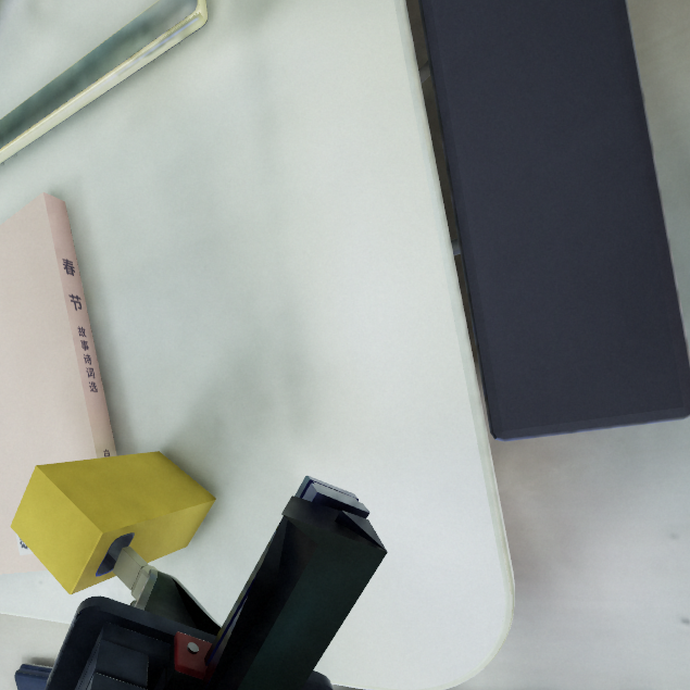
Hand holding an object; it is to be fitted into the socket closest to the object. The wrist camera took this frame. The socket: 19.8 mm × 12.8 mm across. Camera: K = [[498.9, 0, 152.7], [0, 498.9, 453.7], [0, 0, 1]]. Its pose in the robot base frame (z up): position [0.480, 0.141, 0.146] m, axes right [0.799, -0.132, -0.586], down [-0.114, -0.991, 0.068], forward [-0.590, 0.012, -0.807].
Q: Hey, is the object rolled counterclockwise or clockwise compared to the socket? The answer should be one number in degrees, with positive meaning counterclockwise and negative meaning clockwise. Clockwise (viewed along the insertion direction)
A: 0
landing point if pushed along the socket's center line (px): (116, 553)

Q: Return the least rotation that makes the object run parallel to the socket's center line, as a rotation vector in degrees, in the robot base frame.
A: [4, 5, -5]

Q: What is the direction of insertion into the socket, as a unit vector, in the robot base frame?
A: [-0.75, 0.67, 0.00]
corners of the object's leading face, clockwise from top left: (121, 547), (130, 545), (119, 569), (111, 571)
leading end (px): (120, 558)

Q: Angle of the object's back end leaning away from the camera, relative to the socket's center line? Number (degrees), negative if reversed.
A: -8

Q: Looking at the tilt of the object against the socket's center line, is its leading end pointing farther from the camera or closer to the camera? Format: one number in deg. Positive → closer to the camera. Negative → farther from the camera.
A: -8
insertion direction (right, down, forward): [-0.68, -0.57, 0.45]
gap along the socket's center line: 3 mm
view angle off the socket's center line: 68 deg
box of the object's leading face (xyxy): [111, 545, 130, 571]
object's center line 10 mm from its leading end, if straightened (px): (137, 575)

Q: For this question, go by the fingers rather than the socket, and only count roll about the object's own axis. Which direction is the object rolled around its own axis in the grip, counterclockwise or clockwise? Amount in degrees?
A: 1 deg counterclockwise
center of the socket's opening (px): (115, 554)
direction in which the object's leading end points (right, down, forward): [-0.65, -0.50, 0.57]
